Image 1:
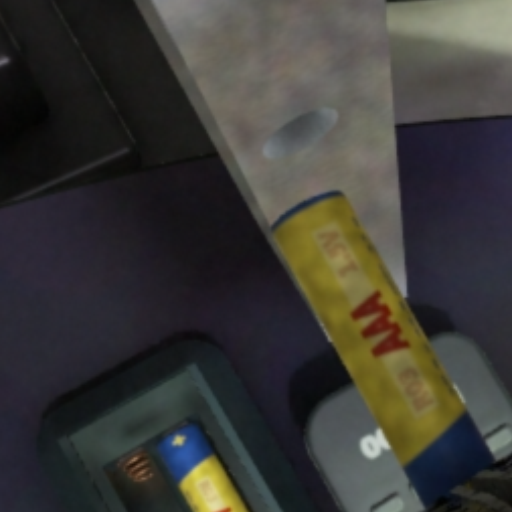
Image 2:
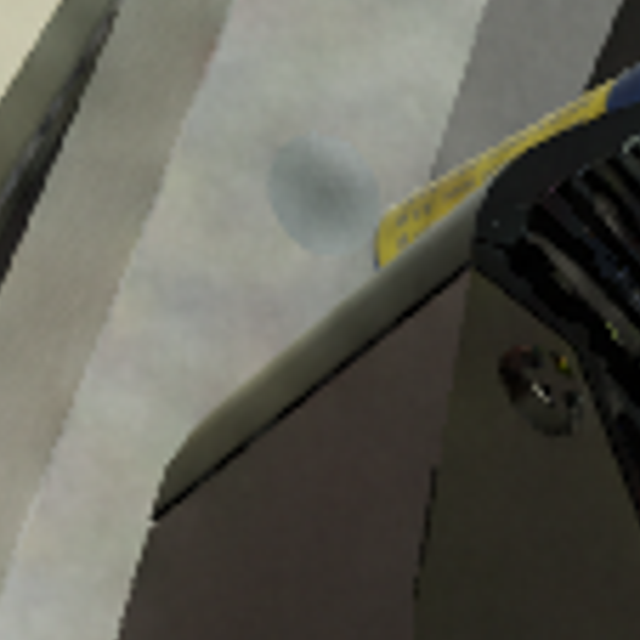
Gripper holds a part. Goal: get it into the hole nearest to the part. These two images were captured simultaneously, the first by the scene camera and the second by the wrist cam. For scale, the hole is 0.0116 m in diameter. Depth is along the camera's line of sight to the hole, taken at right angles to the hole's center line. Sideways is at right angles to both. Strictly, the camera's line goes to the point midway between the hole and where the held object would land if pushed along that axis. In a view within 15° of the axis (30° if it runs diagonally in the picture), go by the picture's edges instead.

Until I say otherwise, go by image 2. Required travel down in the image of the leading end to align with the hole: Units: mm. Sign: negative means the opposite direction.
-8.9

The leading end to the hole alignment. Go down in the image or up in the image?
Up

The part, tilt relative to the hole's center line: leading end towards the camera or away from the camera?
Towards

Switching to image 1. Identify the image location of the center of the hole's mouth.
(301, 133)

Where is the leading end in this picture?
(305, 209)

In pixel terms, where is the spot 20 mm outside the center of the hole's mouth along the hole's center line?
(375, 252)

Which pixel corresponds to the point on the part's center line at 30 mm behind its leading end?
(421, 414)

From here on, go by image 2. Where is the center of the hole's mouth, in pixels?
(325, 193)

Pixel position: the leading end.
(418, 259)

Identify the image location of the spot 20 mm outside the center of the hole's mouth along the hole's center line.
(440, 129)

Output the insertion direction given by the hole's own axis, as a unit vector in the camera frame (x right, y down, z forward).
[-0.55, 0.31, 0.78]

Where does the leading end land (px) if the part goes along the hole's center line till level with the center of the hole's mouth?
(348, 293)

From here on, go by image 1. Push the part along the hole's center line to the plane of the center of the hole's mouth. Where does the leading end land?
(257, 131)
